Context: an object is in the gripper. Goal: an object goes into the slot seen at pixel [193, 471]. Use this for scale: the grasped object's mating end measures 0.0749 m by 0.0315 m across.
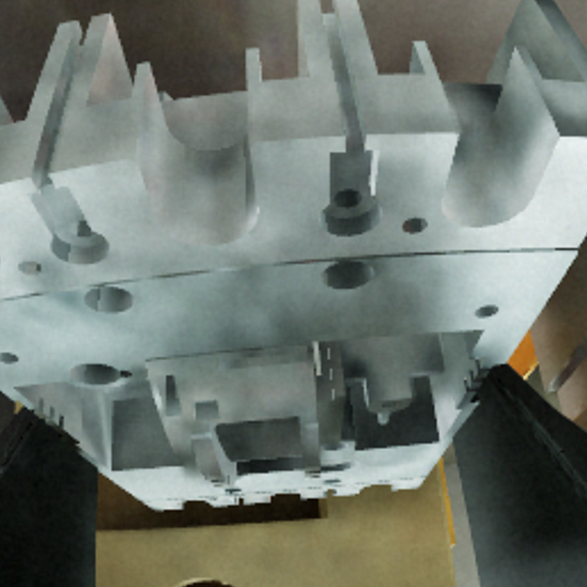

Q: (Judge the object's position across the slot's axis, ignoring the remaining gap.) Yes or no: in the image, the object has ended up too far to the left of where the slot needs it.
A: No
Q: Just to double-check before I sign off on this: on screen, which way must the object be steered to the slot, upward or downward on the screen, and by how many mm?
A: Downward, 7 mm
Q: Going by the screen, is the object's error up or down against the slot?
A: The error is up on the screen.
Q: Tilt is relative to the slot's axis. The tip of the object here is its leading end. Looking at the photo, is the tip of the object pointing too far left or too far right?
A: It's pointing too far right.
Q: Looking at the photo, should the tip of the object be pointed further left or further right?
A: It should be pointed further left.
